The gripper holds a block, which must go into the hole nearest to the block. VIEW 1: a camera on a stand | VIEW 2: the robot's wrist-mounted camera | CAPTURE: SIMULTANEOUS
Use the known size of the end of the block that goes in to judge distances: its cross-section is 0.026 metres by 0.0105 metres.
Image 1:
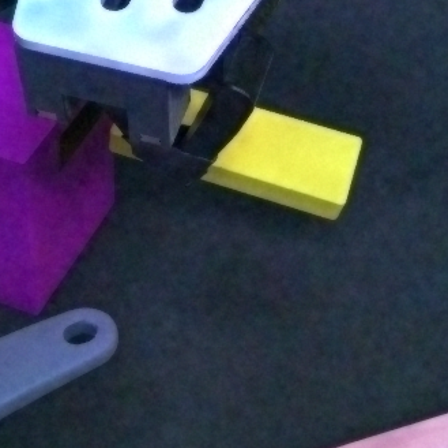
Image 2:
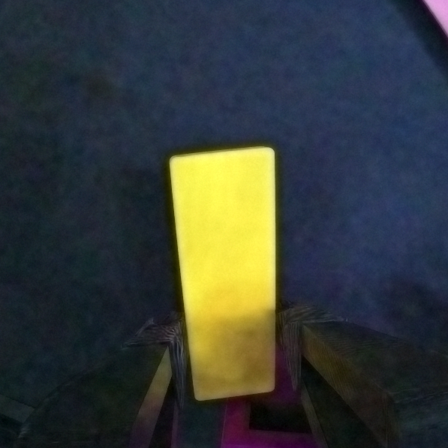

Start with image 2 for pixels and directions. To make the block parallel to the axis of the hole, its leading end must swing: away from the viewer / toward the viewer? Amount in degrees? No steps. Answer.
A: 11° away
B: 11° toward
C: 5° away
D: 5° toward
C
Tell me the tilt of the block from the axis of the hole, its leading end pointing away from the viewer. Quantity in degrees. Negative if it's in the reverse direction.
-5
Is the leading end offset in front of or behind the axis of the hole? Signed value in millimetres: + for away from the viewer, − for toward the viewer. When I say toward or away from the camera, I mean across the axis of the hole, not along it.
6
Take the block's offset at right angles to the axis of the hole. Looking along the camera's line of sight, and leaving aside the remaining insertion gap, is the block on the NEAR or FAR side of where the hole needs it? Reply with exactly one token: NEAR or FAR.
FAR
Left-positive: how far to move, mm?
-20 mm
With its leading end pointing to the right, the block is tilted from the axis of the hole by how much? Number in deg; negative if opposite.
6
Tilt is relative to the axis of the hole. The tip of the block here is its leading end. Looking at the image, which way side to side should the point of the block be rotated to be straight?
Left
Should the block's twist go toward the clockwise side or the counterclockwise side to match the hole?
clockwise
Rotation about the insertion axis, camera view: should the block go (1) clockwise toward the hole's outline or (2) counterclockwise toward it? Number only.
1
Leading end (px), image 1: (121, 111)
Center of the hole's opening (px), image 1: (81, 126)
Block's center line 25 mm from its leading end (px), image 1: (195, 133)
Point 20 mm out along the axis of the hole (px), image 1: (140, 144)
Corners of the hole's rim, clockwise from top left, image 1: (100, 84), (101, 115), (61, 169), (59, 138)
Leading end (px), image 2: (233, 388)
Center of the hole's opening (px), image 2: (292, 418)
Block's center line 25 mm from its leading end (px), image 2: (229, 322)
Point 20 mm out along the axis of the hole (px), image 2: (301, 372)
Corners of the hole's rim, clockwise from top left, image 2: (250, 401), (333, 407), (336, 434), (248, 429)
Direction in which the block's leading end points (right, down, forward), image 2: [0.06, 0.88, 0.48]
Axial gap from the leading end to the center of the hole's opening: 4 mm
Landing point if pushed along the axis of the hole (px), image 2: (232, 397)
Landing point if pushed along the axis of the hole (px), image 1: (110, 107)
